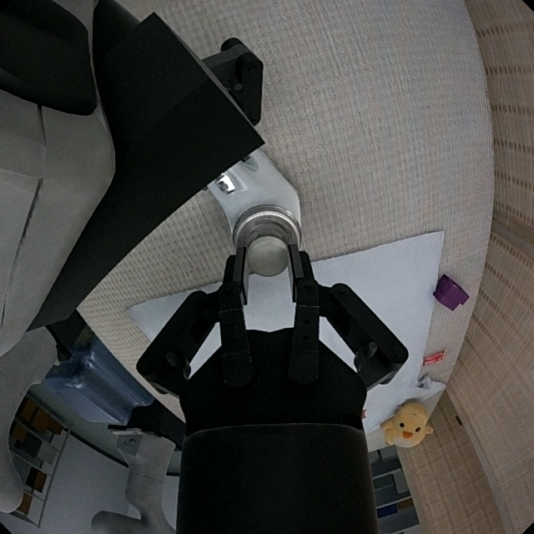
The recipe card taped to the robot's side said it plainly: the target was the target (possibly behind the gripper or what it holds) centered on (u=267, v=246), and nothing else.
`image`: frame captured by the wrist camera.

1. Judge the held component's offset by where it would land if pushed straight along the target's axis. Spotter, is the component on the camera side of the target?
No
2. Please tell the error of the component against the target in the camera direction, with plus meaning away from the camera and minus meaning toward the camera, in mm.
+4 mm
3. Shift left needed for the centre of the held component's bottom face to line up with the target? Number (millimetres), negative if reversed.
0
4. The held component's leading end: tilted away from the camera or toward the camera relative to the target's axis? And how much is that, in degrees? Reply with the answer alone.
4° toward
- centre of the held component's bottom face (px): (267, 254)
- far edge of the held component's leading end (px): (269, 270)
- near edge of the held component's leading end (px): (266, 236)
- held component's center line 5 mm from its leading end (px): (267, 258)
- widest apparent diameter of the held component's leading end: 41 px
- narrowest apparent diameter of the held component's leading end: 34 px
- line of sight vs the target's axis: 26°
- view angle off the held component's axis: 32°
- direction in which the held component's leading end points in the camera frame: [-0.01, -0.57, 0.82]
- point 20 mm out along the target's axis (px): (268, 259)
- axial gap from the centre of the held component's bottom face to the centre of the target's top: 5 mm
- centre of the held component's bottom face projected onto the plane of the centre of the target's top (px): (267, 251)
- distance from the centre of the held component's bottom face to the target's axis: 4 mm
